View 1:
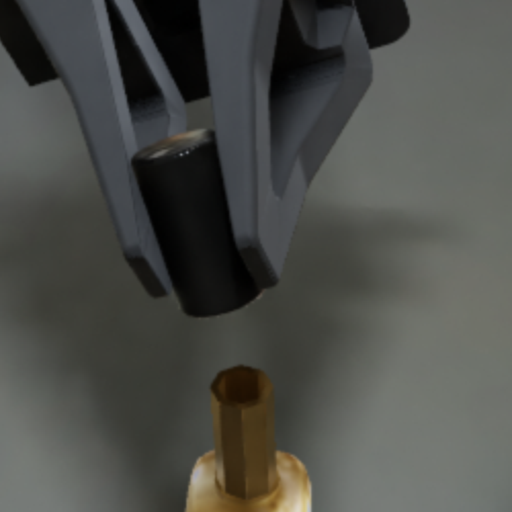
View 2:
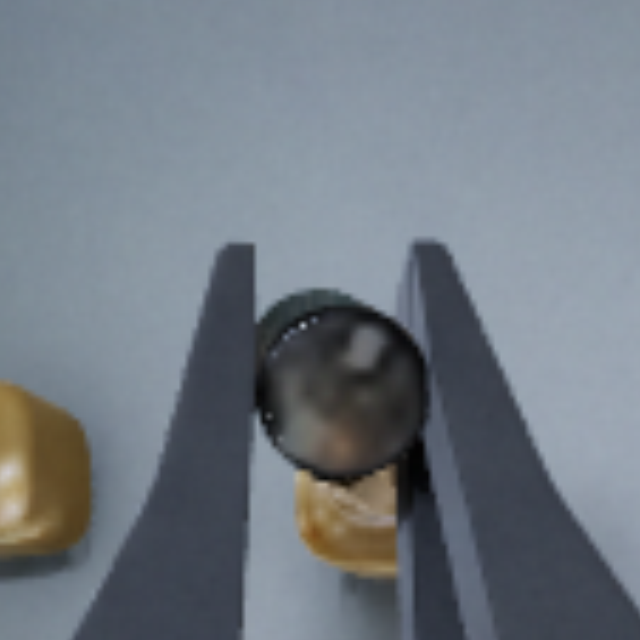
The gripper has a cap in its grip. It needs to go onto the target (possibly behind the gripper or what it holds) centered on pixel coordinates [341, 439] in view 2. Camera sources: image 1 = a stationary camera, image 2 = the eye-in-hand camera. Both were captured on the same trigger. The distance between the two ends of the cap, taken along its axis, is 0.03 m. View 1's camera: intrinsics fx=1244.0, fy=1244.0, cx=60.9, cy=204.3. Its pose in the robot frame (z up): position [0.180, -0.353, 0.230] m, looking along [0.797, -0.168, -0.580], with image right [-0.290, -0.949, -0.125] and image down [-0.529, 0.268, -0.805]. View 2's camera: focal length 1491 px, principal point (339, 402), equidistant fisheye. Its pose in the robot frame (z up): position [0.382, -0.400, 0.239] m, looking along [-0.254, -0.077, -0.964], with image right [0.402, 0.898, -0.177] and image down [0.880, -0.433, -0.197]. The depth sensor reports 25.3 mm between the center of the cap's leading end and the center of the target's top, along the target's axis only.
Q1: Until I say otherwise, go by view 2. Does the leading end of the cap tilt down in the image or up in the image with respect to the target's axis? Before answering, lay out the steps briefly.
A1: Leading end at (318, 361)
20 mm back along its center line: (335, 382)
If it were straight, that would be at (278, 314)
The difference has a component of 65.8 px down in the image
At about 10.31 px/mm, that's 65.8 / 10.31 = 6.4 mm
Its tail end leans asin(6.4 / 20) = 19° that way, so its leading end points up in the image
Answer: Up
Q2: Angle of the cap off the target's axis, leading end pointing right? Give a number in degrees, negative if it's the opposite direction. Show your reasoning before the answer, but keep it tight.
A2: Leading end at (318, 361)
20 mm back along its center line: (335, 382)
If it were straight, that would be at (278, 314)
The difference has a component of 53.8 px right
At about 10.41 px/mm, that's 53.8 / 10.41 = 5.2 mm
Its tail end leans asin(5.2 / 20) = 15° that way, so its leading end points left
Answer: -15
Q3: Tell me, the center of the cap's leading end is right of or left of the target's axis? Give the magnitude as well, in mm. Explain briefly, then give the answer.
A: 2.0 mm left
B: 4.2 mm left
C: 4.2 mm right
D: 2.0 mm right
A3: Leading end at (318, 361), target at (341, 439)
Gap along the axis ≈ 25.3 mm
Pushed straight on, it lands at (357, 407)
Its miss has a component of 16.2 px right
Scale that way ≈ 7.99 px/mm
Offset = 16.2 / 7.99 = 2.0 mm
Answer: D
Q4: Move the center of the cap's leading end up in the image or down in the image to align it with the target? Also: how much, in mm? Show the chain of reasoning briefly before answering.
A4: Leading end at (318, 361), target at (341, 439)
Gap along the axis ≈ 25.3 mm
Pushed straight on, it lands at (357, 407)
Its miss has a component of 32.3 px up in the image
Scale that way ≈ 7.96 px/mm
Offset = 32.3 / 7.96 = 4.1 mm
Answer: 4.1 mm down
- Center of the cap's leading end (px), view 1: (224, 299)
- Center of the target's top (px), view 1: (241, 386)
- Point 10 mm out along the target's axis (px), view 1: (239, 348)
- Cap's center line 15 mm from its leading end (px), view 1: (198, 222)
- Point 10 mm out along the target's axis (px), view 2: (326, 425)
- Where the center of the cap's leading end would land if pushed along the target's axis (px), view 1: (230, 402)
